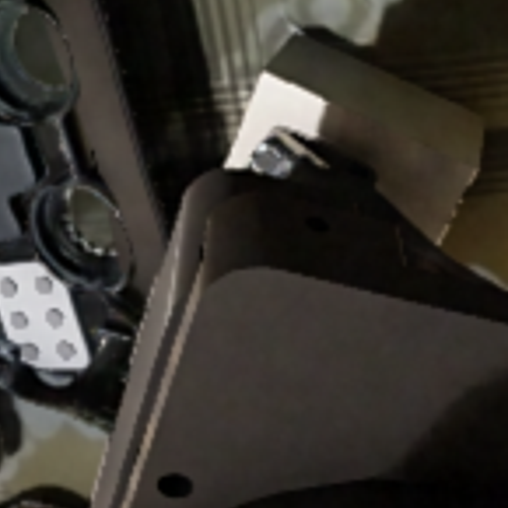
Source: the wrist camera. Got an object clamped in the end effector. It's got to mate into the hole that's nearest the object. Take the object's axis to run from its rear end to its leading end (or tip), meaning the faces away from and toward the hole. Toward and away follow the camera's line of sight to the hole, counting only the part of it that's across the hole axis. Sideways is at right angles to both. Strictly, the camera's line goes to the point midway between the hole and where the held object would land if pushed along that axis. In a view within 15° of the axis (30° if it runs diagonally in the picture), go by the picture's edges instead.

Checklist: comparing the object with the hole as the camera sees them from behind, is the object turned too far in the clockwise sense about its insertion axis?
Yes
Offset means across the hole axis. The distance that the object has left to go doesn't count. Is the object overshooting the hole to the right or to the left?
left
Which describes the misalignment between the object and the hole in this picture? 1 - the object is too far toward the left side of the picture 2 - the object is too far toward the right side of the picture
1
